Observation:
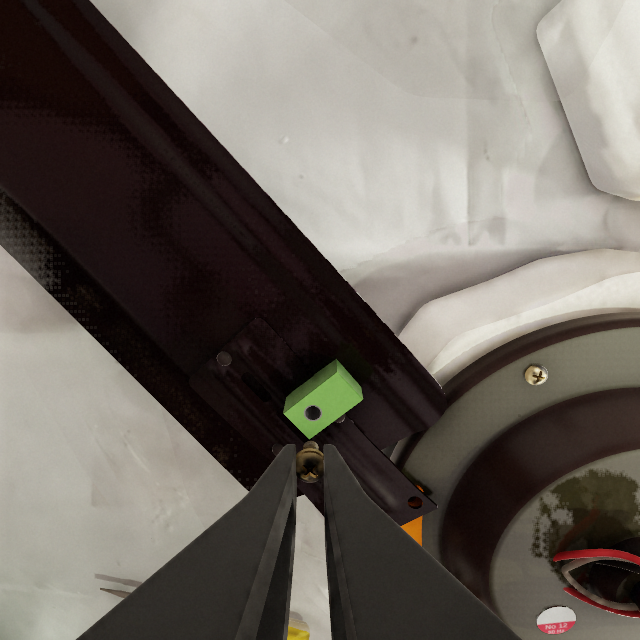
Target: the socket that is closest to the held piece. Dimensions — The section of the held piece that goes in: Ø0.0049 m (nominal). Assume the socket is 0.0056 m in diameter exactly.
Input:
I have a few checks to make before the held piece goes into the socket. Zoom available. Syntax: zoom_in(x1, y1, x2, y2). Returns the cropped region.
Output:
zoom_in(240, 400, 360, 520)
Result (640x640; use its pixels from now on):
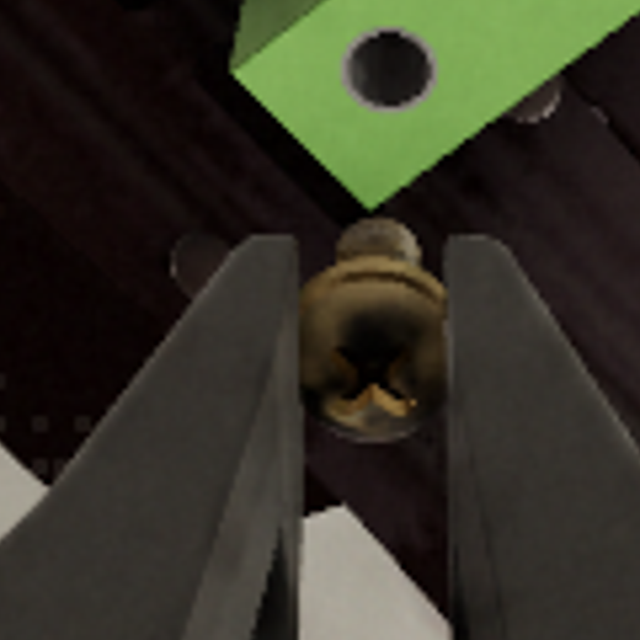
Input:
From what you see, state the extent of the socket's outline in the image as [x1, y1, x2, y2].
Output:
[347, 33, 430, 106]
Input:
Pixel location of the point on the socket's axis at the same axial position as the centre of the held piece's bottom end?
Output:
(379, 226)
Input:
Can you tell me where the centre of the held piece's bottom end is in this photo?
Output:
(377, 250)
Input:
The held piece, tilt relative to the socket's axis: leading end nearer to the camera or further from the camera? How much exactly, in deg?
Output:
4° further
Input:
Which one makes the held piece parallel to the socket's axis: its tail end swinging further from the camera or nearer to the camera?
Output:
further
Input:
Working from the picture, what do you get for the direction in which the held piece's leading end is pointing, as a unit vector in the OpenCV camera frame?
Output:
[0.00, -0.23, 0.97]
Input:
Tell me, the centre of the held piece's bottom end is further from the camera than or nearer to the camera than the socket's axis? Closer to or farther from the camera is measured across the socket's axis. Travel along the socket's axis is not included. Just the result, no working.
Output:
further
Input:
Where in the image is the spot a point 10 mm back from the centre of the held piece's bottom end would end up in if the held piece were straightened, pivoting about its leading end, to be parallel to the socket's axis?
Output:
(370, 361)
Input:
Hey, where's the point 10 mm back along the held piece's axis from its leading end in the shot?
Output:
(373, 349)
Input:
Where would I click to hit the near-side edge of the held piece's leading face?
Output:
(380, 212)
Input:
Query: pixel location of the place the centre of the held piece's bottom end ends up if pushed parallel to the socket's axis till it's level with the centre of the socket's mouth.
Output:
(388, 91)
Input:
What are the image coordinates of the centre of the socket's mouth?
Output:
(389, 70)
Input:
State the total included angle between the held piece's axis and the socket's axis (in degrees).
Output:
5
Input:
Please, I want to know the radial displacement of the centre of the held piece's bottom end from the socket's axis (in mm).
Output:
1.7
